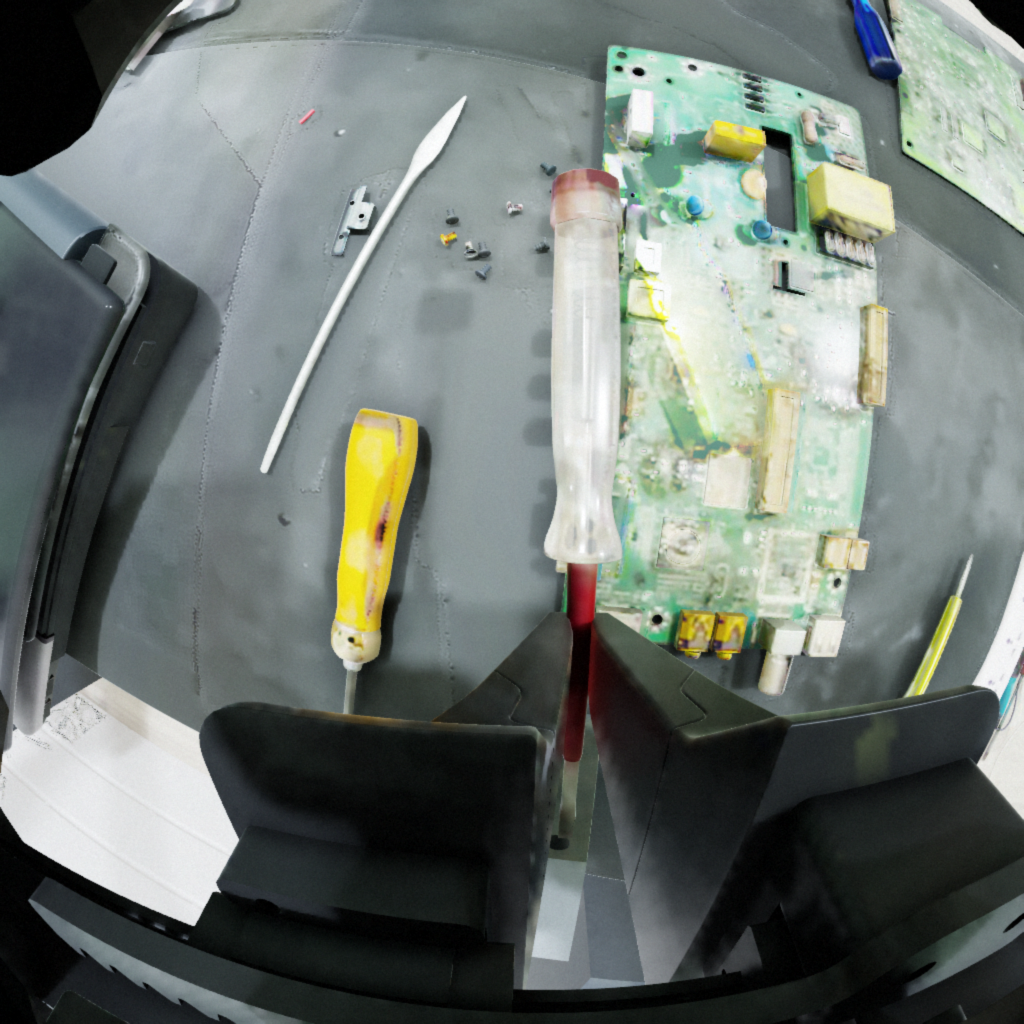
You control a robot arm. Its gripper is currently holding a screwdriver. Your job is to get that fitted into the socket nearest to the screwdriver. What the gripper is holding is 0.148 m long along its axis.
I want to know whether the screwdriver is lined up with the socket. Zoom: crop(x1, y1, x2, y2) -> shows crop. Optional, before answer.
crop(470, 700, 650, 880)
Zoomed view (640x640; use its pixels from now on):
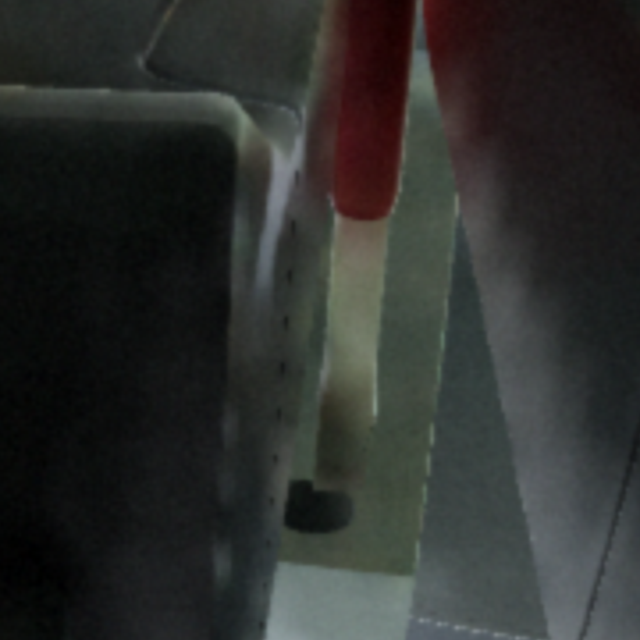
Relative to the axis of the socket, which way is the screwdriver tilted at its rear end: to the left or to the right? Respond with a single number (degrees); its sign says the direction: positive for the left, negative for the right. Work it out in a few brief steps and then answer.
Leading end at [338, 489]
30 mm back along its center line: [371, 99]
If it were straight, that would be at [380, 119]
The difference has a component of 10.8 px to the left
At about 17.09 px/mm, that's 10.8 / 17.09 = 0.6 mm
Its rear end leans asin(0.6 / 30) = 1° that way, so its leading end points to the right
Answer: 1
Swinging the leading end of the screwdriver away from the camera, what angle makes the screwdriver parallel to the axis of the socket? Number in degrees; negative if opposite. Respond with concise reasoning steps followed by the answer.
Leading end at [338, 489]
30 mm back along its center line: [371, 99]
If it were straight, that would be at [380, 119]
The difference has a component of 21.2 px further from the camera
At about 8.69 px/mm, that's 21.2 / 8.69 = 2.4 mm
Its rear end leans asin(2.4 / 30) = 5° that way, so its leading end points nearer to the camera
Answer: 5
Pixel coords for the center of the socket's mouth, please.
[310, 506]
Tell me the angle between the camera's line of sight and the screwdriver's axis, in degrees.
52°
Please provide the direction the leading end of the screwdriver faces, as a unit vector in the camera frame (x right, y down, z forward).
[-0.03, 1.00, 0.05]
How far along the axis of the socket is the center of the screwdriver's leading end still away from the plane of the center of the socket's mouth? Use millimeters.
1.8 mm
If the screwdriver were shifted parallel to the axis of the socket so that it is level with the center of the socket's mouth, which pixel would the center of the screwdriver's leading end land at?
[336, 508]
